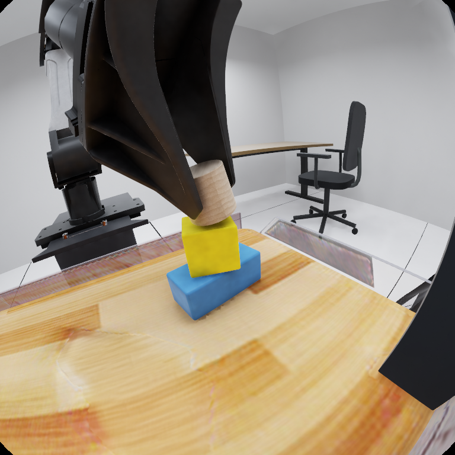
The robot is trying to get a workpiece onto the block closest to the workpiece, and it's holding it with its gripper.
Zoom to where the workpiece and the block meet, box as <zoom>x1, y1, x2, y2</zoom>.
<zoom>160, 130, 280, 250</zoom>
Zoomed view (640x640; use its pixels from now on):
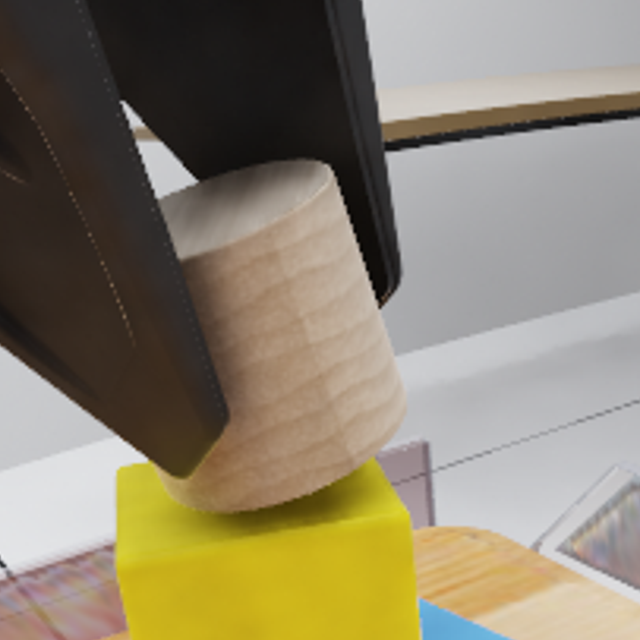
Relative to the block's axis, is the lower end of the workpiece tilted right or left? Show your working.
Lower end at [284, 437]
20 mm back along its center line: [225, 286]
If it were straight, that would be at [262, 272]
The difference has a component of 38.9 px left
At about 8.96 px/mm, that's 38.9 / 8.96 = 4.3 mm
Its top leans asin(4.3 / 20) = 12° that way, so its lower end points right
So: right
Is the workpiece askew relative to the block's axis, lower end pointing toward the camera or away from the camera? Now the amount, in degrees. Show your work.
If it were straight, the workpiece would be seen about 70° from end-on
It's seen about 64° from end-on
Its top leans 70 - 64 = 6° toward the camera, so its lower end points away from the camera
So: away, 6°
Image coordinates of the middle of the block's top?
[248, 485]
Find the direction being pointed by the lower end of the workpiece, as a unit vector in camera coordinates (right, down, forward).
[0.30, 0.80, 0.51]
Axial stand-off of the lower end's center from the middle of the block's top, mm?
5.3 mm
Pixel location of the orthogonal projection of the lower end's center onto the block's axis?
[242, 443]
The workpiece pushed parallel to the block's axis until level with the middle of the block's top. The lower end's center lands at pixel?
[289, 479]
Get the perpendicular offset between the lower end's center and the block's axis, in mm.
5.0 mm
